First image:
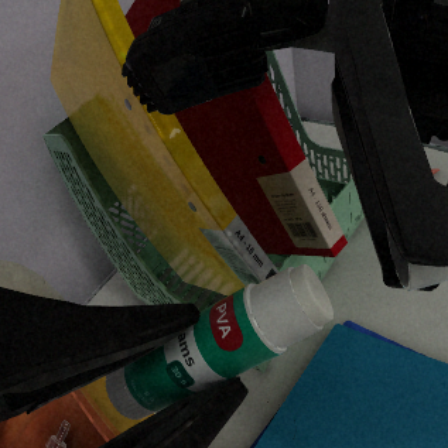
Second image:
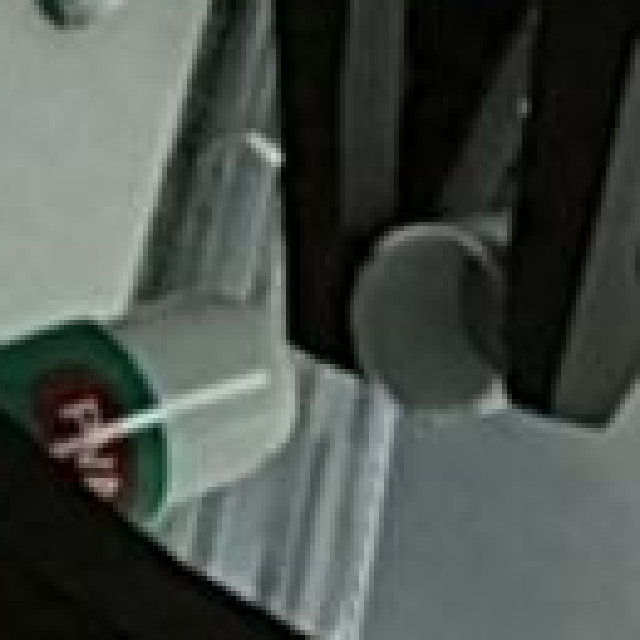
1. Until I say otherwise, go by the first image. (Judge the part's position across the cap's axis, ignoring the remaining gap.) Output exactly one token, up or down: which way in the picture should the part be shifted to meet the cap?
up
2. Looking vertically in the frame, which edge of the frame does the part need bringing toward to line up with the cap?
The top edge
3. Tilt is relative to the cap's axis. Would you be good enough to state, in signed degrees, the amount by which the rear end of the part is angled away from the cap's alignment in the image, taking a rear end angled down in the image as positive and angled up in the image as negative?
+14°
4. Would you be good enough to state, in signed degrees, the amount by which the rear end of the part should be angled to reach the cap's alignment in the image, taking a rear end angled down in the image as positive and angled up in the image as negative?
-14°
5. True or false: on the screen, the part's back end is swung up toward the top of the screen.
False
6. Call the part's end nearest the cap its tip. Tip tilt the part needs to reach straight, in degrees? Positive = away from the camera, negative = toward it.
+8°
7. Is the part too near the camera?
No
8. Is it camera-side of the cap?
No.
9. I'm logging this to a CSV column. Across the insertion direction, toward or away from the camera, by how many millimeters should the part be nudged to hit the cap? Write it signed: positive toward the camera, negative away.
5.9
